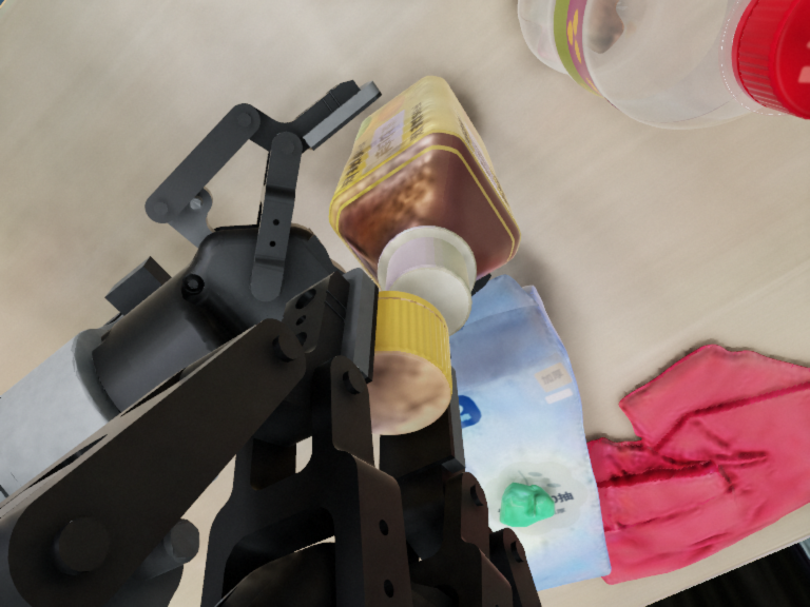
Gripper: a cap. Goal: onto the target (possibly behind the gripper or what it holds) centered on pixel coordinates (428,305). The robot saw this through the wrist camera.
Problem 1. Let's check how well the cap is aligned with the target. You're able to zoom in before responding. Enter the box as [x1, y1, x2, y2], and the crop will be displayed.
[250, 200, 490, 440]
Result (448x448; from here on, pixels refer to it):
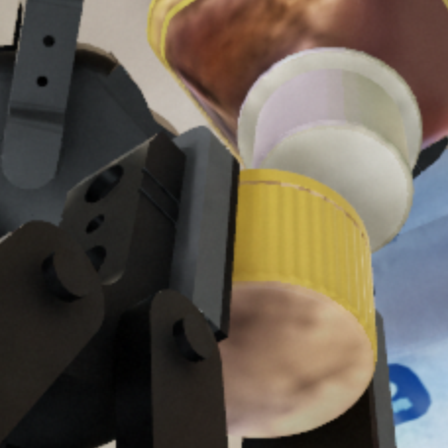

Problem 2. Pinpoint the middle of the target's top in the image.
(331, 196)

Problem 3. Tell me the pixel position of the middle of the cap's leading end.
(261, 253)

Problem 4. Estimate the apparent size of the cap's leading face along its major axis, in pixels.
216 px

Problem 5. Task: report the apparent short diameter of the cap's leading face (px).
161 px

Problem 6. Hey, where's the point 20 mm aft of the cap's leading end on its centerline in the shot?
(258, 353)

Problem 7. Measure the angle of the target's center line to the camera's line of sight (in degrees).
29.3°

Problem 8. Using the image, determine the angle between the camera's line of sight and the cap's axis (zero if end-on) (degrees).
41.8°

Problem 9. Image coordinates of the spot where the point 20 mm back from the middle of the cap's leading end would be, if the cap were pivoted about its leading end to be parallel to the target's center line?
(255, 334)

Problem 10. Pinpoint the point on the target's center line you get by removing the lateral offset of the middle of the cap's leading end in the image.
(333, 233)

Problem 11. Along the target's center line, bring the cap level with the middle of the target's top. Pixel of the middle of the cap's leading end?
(264, 216)

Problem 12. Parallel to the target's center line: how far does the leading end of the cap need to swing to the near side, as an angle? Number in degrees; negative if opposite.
-9.5

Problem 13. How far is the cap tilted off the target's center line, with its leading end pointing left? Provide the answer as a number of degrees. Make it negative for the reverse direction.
1.3

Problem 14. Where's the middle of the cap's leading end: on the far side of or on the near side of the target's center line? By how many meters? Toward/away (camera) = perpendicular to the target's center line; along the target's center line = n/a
far side, 0.004 m

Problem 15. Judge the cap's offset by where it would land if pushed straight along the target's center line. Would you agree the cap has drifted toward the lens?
No
